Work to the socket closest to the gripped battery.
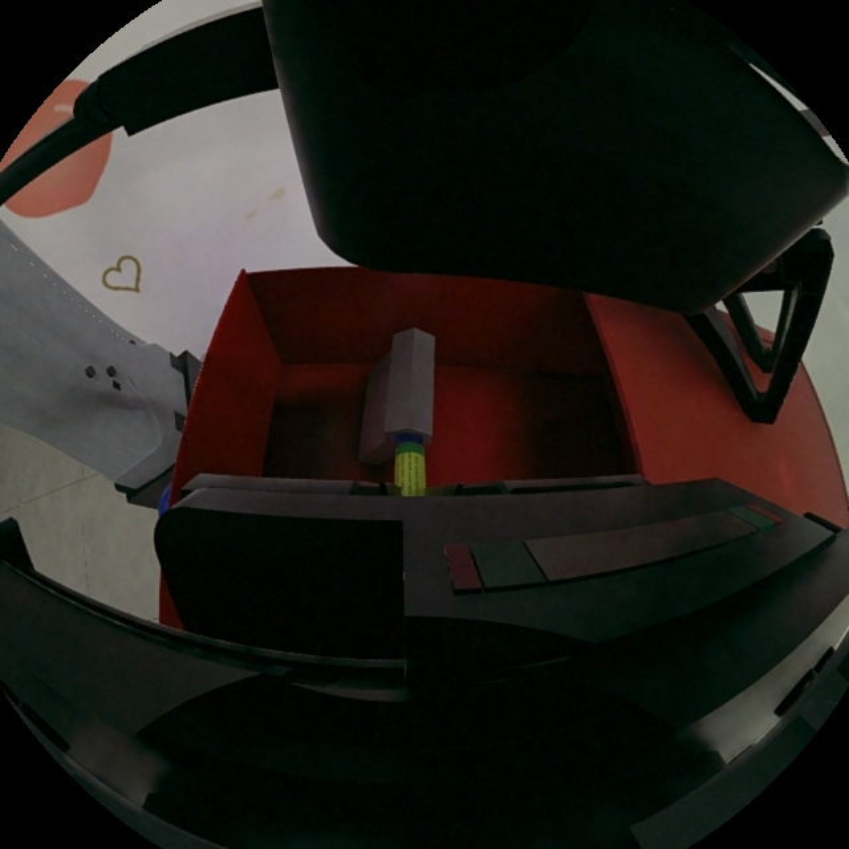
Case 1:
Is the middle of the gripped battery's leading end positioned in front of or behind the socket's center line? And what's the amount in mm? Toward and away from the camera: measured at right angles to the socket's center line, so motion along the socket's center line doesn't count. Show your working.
Leading end at (409, 446), socket at (407, 439)
Gap along the axis ≈ 2.2 mm
Pushed straight in, it lands at (410, 441)
Its miss has a component of 1.7 px away from the viewer
Scale that way ≈ 1.06 px/mm
Offset = 1.7 / 1.06 = 1.6 mm
Answer: Behind, 1.6 mm
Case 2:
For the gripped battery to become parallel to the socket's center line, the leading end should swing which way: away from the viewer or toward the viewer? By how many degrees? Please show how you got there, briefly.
Leading end at (409, 446)
10 mm back along its center line: (410, 471)
If it were straight, that would be at (408, 473)
The difference has a component of 1.4 px toward the viewer
At about 0.84 px/mm, that's 1.4 / 0.84 = 1.7 mm
Its back end leans asin(1.7 / 10) = 10° that way, so its leading end points away from the viewer
Answer: Toward, 10°
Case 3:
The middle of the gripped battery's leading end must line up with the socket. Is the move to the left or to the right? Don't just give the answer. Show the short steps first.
Leading end at (409, 446), socket at (407, 439)
Gap along the axis ≈ 2.2 mm
Pushed straight in, it lands at (410, 441)
Its miss has a component of 2.3 px to the right
Scale that way ≈ 2.79 px/mm
Offset = 2.3 / 2.79 = 0.8 mm
Answer: Left
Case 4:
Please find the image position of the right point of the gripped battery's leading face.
(424, 446)
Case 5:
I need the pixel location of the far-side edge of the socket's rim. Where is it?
(407, 445)
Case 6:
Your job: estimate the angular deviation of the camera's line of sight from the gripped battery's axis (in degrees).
59°
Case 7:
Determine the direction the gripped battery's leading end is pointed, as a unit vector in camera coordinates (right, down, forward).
[-0.03, -0.82, 0.57]
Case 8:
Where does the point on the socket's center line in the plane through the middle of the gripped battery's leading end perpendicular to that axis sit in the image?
(407, 444)
